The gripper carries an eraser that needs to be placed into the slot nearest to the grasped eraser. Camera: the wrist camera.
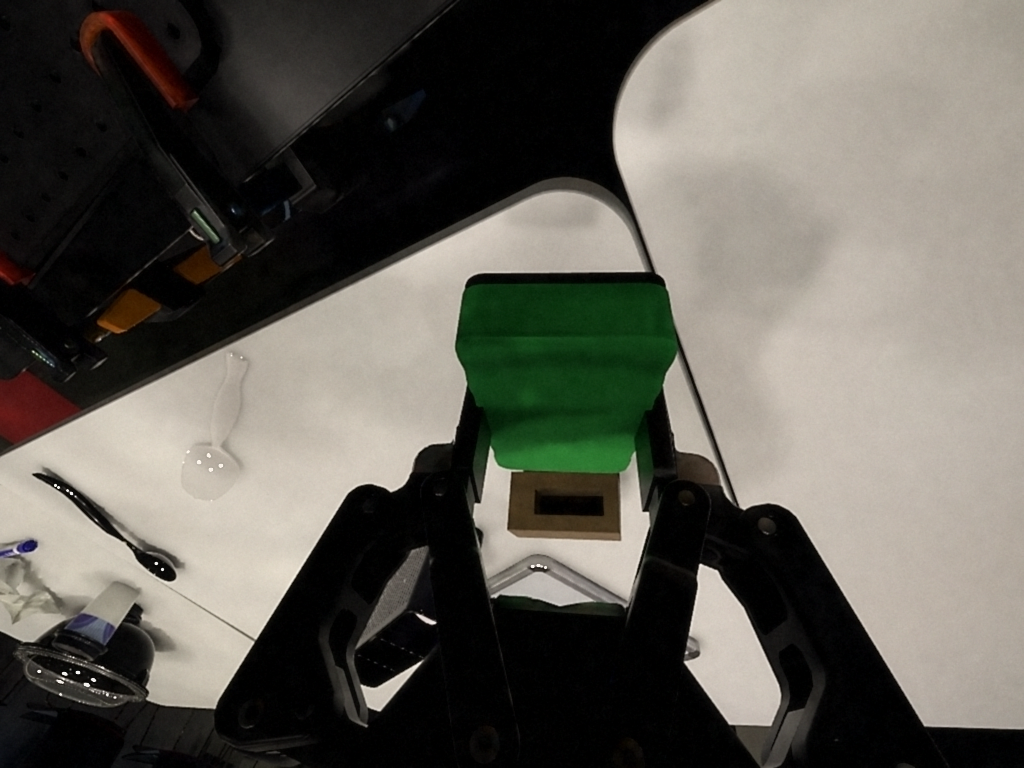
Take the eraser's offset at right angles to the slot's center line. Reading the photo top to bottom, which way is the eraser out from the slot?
Toward the bottom

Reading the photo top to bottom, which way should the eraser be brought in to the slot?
Toward the top

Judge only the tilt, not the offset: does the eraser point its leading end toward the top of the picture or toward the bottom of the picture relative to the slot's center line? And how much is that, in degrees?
1.3° down

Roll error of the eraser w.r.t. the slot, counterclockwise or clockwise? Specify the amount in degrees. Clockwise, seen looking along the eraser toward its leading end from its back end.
0.6° counterclockwise
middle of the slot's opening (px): [568, 501]
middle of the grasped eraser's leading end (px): [561, 449]
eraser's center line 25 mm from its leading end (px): [561, 427]
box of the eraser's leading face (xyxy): [504, 426, 618, 474]
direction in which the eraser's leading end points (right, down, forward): [0.09, 0.48, 0.87]
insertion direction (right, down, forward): [0.24, 0.45, 0.86]
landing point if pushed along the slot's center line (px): [595, 524]
